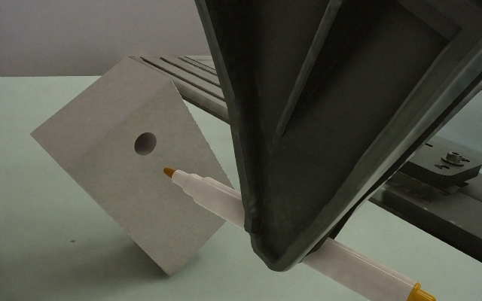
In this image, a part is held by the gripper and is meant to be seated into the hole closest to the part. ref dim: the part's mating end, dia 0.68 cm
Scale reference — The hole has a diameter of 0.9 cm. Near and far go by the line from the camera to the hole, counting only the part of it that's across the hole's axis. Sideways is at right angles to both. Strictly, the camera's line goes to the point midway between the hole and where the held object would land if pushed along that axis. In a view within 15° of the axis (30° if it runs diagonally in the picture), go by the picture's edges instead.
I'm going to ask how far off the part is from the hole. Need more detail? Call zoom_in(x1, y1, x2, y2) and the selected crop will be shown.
zoom_in(110, 110, 240, 240)
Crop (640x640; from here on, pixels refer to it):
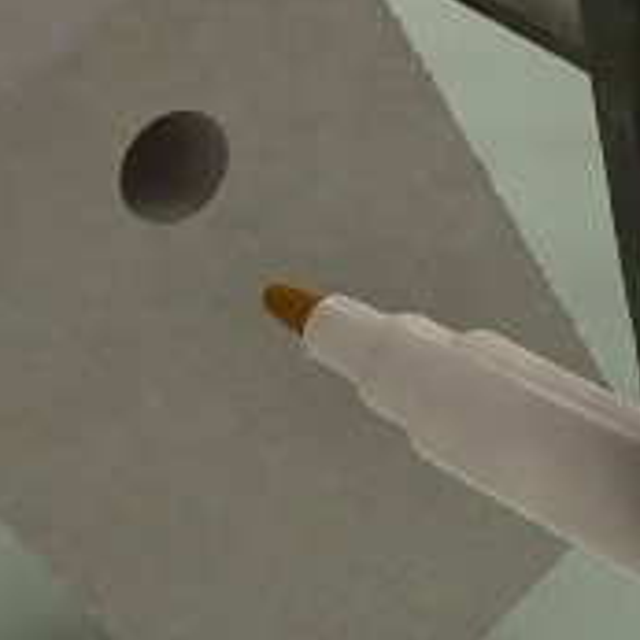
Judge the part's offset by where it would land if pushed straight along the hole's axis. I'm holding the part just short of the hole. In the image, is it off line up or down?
down
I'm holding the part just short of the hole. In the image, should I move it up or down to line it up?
up
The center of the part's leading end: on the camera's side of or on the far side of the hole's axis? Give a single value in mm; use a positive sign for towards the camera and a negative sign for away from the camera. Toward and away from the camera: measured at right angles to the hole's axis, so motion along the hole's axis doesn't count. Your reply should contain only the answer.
0
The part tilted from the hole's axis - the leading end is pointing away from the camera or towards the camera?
towards
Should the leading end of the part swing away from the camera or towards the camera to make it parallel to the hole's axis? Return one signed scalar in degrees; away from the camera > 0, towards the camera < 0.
7
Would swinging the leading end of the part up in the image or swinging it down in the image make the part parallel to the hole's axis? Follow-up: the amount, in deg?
7° up
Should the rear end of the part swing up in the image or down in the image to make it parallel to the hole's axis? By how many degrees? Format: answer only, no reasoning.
7° down
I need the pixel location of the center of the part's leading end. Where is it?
(271, 295)
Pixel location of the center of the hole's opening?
(175, 167)
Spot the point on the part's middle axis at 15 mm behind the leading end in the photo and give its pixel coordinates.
(431, 381)
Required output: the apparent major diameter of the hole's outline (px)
124
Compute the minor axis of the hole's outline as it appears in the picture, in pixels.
97
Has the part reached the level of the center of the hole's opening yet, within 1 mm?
no
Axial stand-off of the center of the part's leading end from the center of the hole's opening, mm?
17 mm
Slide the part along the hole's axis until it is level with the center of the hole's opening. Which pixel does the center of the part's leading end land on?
(145, 199)
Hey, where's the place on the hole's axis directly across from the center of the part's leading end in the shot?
(302, 260)
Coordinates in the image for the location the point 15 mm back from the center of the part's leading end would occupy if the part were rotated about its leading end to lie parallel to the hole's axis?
(400, 393)
